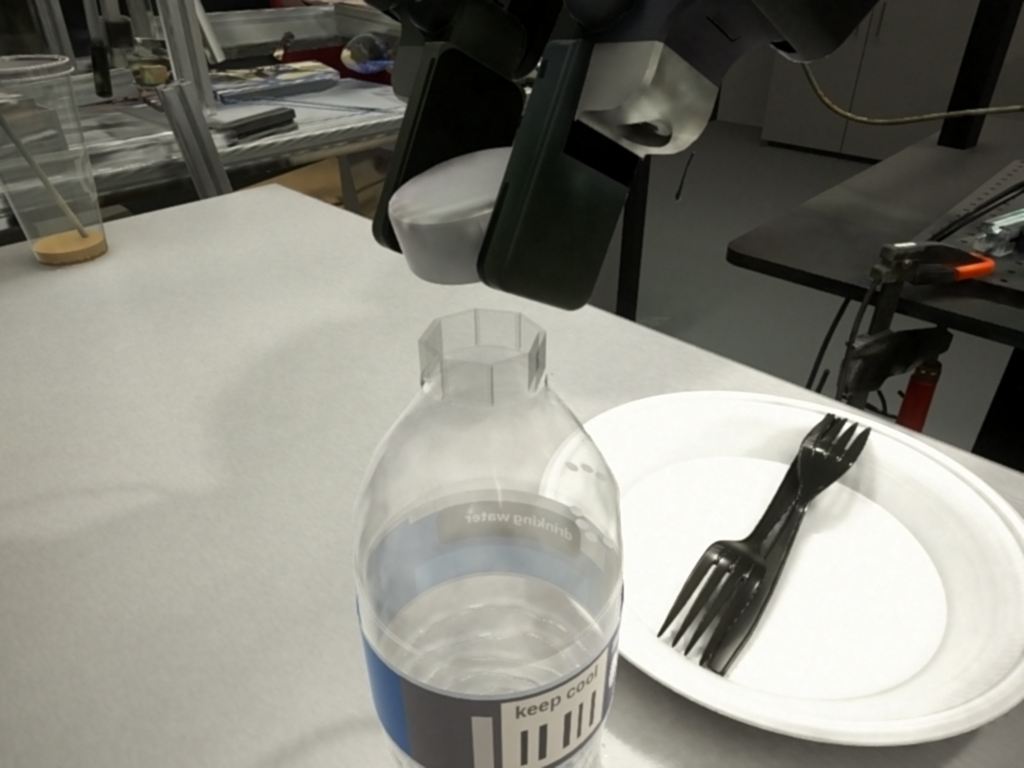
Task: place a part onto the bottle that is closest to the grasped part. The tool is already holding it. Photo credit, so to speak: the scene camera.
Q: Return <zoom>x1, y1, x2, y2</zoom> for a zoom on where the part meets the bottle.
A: <zoom>400, 110, 730, 440</zoom>
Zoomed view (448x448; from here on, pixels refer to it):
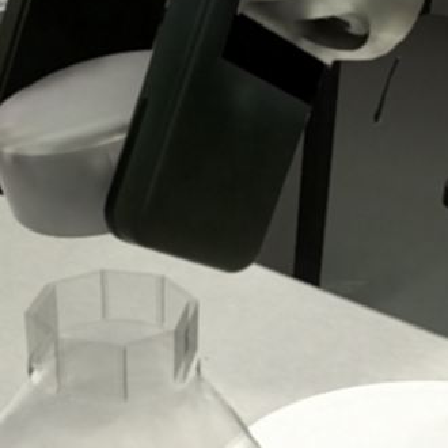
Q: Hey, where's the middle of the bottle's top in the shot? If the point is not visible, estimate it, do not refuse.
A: (112, 306)
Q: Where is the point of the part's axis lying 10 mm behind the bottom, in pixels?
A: (97, 111)
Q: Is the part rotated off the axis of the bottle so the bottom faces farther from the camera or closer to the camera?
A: Farther
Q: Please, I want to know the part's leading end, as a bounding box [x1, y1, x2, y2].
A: [12, 129, 228, 242]
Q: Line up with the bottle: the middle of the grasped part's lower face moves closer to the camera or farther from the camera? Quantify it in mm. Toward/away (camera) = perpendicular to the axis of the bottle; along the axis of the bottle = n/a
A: 3.2 mm closer
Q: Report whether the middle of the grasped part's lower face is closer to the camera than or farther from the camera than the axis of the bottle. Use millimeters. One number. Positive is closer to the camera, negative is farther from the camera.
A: -3.2
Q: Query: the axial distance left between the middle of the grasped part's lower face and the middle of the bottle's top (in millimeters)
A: 17.0
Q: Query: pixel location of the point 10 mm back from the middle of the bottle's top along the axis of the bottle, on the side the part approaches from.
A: (110, 240)
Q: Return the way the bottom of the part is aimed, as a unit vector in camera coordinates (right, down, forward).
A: [0.24, 0.77, 0.59]
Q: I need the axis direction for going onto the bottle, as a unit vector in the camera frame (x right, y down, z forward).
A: [0.01, 0.85, 0.53]
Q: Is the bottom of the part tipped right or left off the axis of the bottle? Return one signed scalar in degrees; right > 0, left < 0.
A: 14
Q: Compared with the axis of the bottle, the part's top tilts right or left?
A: Left
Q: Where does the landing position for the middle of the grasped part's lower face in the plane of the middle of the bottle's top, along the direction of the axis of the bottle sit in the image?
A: (121, 295)
